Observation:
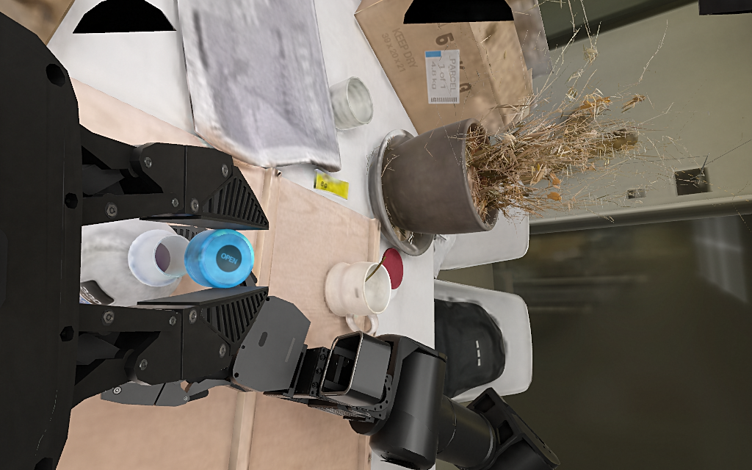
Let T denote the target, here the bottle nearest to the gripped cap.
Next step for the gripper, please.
Swing the gripped cap's back end 3.1° toward the top of the picture and 8.6° away from the viewer, pivoting on its leading end. Move the gripped cap 3.7 mm toward the top of the picture and 5.6 mm toward the viewer. Then slide it straight on.
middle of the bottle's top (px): x=174, y=256
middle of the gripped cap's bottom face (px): x=213, y=258
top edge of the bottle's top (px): x=172, y=233
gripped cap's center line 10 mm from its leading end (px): x=222, y=258
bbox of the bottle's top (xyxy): [151, 234, 195, 278]
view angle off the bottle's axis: 30.1°
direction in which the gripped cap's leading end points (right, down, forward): [-0.76, 0.03, 0.65]
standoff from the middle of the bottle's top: 26.6 mm
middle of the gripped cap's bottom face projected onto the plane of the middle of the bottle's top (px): x=184, y=261
